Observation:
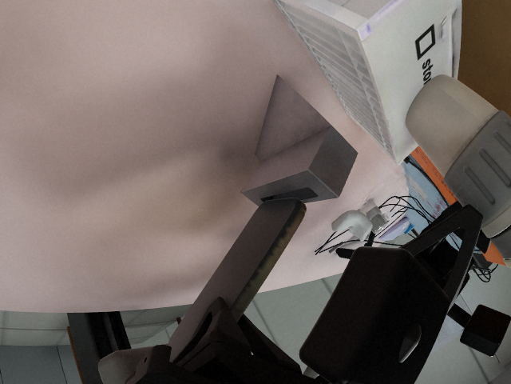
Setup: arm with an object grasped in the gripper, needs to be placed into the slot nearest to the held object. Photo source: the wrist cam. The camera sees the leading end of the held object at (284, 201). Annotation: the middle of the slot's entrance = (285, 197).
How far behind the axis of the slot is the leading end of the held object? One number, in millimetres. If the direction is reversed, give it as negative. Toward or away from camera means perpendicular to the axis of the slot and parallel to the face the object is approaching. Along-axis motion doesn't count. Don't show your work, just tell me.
1

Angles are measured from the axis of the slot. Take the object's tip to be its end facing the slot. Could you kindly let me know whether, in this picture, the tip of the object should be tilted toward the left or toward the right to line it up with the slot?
The tip should be tilted toward the left.

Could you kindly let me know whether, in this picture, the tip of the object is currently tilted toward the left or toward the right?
The tip is tilted toward the right.

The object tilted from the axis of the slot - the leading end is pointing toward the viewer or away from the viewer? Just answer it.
Toward

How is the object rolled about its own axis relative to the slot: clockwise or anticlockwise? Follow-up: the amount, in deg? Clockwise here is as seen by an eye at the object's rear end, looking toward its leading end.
Anticlockwise, 2 deg

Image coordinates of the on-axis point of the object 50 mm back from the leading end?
(251, 252)

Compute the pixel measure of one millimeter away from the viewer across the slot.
0.5

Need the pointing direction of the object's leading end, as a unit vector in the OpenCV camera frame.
[0.54, -0.80, 0.27]

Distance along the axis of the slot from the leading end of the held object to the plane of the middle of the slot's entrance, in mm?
3 mm

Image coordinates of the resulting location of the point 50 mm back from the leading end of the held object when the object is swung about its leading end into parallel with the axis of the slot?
(253, 253)

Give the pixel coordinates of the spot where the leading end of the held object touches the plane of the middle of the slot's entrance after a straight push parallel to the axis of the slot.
(285, 198)
